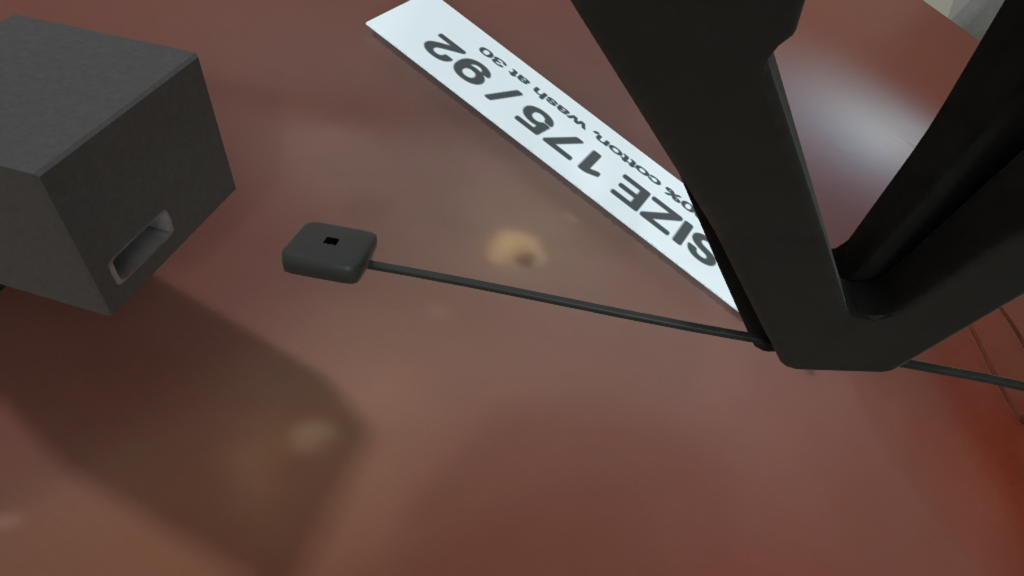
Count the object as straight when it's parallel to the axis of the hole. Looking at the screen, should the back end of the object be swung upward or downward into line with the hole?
downward
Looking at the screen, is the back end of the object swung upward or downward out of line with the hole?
upward
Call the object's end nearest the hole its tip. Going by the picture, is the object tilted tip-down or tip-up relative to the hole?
tip-down
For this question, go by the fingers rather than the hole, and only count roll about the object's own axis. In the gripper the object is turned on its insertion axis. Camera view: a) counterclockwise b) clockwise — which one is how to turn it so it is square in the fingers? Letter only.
a
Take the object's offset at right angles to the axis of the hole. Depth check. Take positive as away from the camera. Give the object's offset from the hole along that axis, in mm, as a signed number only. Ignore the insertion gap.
-7.6
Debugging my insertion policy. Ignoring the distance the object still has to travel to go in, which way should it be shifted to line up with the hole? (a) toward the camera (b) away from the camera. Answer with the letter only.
b
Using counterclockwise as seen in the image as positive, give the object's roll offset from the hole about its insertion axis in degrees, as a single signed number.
-15
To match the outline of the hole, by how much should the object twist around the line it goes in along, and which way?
Anticlockwise, 15°.
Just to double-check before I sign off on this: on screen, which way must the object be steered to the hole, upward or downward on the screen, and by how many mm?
Downward, 6.0 mm
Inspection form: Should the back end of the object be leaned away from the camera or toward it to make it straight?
The back end should be leaned 7° toward the camera.
